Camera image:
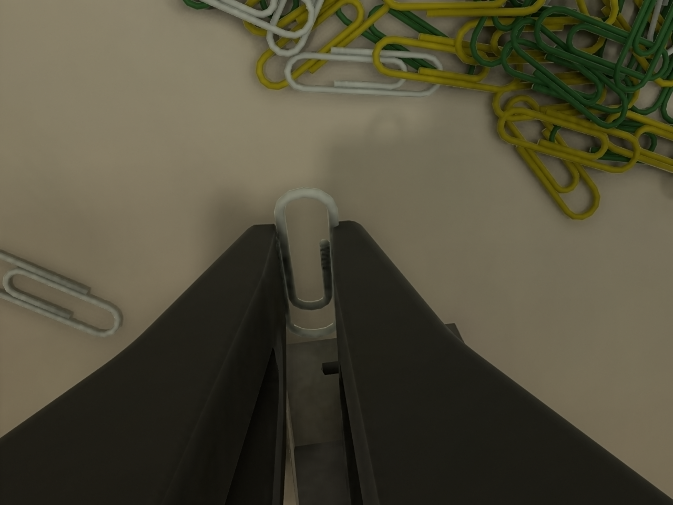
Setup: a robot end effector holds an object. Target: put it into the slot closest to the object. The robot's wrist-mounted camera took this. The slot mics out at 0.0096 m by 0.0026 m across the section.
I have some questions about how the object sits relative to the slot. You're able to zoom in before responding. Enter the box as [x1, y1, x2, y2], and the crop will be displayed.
[80, 70, 430, 420]
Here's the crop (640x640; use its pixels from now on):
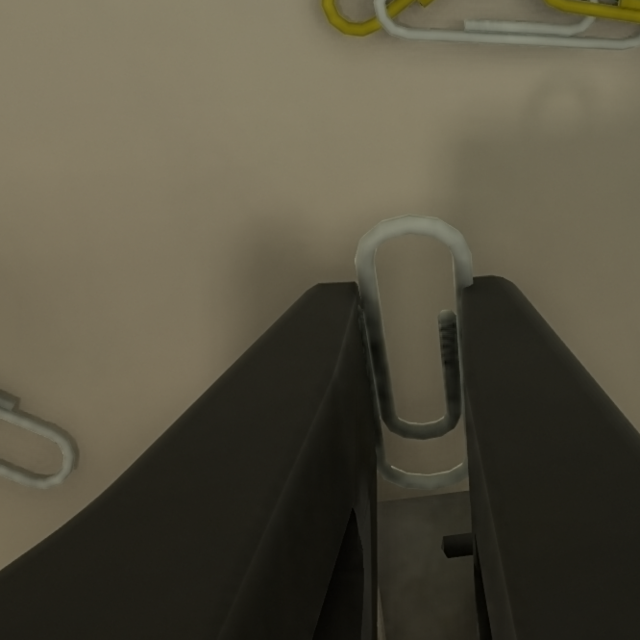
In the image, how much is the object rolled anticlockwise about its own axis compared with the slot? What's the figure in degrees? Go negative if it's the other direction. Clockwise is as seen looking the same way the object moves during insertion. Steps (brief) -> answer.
Across its leading end, its midline runs from x=390, y=488 to x=468, y=484
Matched to the slot, that would run from x=391, y=492 to x=467, y=480
So it's rolled about 7° clockwise
Final answer: -7
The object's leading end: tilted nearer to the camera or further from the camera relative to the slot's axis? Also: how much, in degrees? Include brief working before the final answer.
If it were straight, the object would be seen about 50° from end-on
It's seen about 31° from end-on
Its back end leans 50 - 31 = 19° nearer to the camera, so its leading end points further from the camera
Final answer: Further, 19°
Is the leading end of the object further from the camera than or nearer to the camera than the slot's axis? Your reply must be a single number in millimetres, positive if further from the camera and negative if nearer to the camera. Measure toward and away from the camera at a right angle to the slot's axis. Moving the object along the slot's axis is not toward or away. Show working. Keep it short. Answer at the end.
Leading end at x=429, y=486, slot at x=501, y=539
Gap along the axis ≈ 6.0 mm
Pushed straight in, it lands at x=433, y=546
Its miss has a component of 3.8 px nearer to the camera
Scale that way ≈ 8.79 px/mm
Offset = 3.8 / 8.79 = 0.4 mm
Final answer: -0.4
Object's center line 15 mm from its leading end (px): x=415, y=367
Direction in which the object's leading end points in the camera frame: [0.04, 0.62, 0.79]
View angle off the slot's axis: 48°
